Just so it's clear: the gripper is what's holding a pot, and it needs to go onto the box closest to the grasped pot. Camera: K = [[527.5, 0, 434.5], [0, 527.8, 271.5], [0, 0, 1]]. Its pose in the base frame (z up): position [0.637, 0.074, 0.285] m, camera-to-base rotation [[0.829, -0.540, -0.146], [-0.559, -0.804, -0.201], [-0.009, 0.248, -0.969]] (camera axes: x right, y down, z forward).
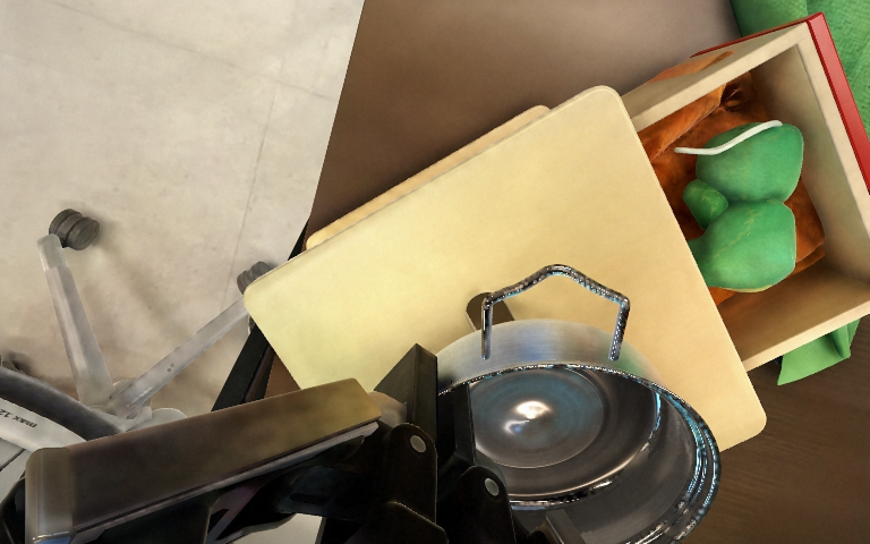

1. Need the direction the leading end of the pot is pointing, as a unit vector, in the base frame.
[0.17, 0.22, -0.96]
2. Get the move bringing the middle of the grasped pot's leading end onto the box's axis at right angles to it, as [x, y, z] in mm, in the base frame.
[2.8, 11.4, 0.0]
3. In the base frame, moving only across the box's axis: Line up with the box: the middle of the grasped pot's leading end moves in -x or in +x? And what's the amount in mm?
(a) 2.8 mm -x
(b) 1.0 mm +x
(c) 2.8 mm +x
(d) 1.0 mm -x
c
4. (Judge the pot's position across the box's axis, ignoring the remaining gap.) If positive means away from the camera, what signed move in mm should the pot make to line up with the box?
-11.7 mm
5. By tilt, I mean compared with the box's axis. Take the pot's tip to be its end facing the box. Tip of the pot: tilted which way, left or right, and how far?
6° to the right
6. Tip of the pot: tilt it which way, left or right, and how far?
6° to the left
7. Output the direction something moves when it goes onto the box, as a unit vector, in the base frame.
[0.00, 0.00, -1.00]
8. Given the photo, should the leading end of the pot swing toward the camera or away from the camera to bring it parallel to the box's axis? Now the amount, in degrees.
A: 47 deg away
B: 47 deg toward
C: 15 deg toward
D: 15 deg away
D
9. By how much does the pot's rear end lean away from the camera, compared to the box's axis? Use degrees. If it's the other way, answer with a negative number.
15
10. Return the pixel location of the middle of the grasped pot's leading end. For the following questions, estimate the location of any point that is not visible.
(530, 417)
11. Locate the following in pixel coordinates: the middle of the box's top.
(511, 363)
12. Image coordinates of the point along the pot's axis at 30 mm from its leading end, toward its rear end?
(543, 494)
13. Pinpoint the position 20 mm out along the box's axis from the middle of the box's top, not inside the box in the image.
(519, 388)
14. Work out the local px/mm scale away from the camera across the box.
2.5
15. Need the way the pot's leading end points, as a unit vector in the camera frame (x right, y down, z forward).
[0.03, -0.51, 0.86]
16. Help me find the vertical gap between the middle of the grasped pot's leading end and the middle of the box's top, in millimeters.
20.4 mm
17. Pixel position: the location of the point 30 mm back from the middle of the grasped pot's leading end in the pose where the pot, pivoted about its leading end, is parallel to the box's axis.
(547, 471)
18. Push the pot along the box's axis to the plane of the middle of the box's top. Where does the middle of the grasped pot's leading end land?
(521, 390)
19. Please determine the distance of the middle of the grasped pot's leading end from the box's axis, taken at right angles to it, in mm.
11.7 mm
